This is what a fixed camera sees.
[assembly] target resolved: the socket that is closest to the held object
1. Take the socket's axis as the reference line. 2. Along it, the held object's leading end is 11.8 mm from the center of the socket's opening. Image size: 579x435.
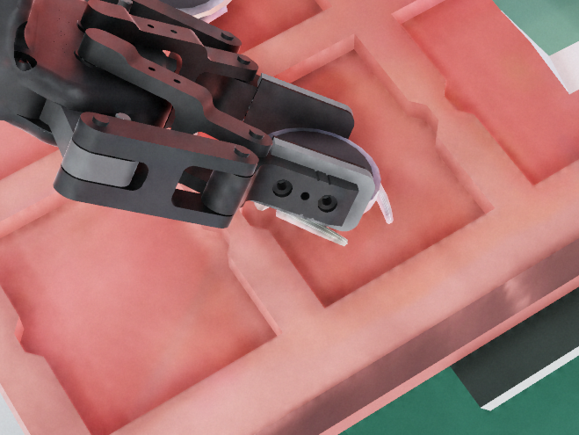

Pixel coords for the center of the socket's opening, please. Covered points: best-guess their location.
[340, 163]
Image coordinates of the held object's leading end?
[310, 189]
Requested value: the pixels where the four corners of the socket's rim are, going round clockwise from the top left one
[179, 125], [363, 27], [505, 203], [314, 315]
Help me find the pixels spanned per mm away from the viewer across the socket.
2.4
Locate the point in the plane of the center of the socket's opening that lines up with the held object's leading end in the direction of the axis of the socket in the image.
[310, 206]
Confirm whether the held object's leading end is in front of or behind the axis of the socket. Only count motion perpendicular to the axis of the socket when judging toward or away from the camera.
in front
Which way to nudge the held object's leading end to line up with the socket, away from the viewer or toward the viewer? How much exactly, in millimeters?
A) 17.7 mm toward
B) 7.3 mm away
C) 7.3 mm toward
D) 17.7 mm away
D
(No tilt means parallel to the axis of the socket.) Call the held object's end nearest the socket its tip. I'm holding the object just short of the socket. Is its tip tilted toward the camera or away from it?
Toward the camera.
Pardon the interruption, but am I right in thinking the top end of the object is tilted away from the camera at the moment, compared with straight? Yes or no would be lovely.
Yes
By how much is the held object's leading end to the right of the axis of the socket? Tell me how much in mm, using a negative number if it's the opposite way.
-10.5
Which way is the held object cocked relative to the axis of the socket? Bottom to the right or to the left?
left
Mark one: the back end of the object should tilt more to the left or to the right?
left
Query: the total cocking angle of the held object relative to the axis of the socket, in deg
24°
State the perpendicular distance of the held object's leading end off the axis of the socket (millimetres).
20.6 mm
